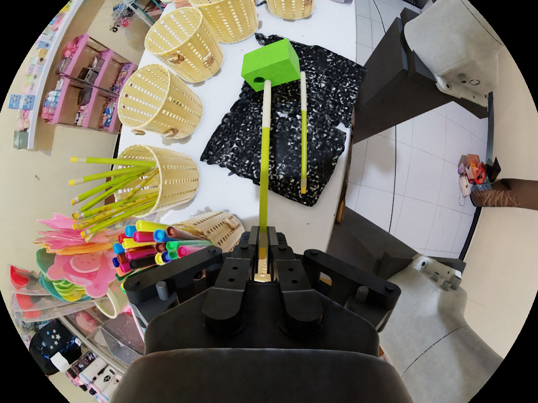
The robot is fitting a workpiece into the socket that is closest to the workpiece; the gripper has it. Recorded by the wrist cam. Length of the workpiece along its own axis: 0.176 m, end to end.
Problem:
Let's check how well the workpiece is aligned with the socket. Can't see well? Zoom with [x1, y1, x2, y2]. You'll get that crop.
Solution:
[220, 20, 320, 120]
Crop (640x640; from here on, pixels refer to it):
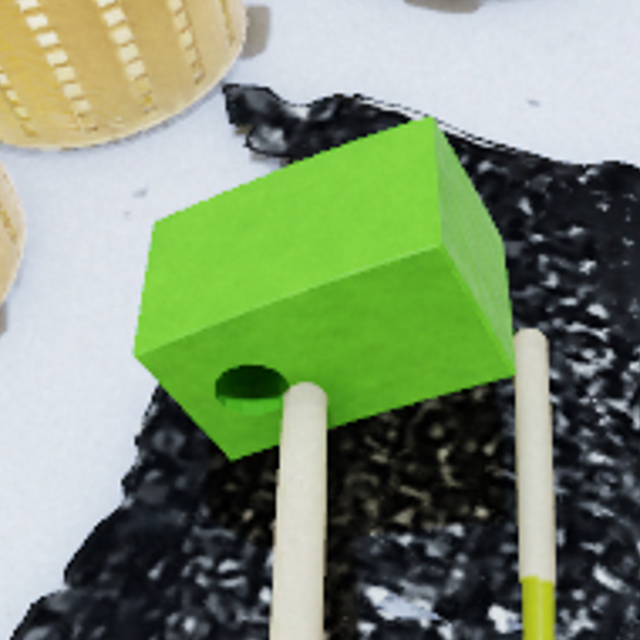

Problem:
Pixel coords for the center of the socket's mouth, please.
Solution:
(252, 390)

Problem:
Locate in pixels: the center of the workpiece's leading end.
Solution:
(305, 393)

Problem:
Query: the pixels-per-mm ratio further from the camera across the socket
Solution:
3.9

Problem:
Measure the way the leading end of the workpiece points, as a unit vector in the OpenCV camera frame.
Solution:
[0.02, -0.98, 0.18]

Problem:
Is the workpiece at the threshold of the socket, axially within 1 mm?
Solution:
yes

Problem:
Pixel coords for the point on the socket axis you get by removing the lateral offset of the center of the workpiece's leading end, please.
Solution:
(251, 392)

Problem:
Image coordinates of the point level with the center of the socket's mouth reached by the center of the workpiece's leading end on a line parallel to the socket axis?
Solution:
(305, 391)

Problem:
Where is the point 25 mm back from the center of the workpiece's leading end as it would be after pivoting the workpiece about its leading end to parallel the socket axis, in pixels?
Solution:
(302, 500)

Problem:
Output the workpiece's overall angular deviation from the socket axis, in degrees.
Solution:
1
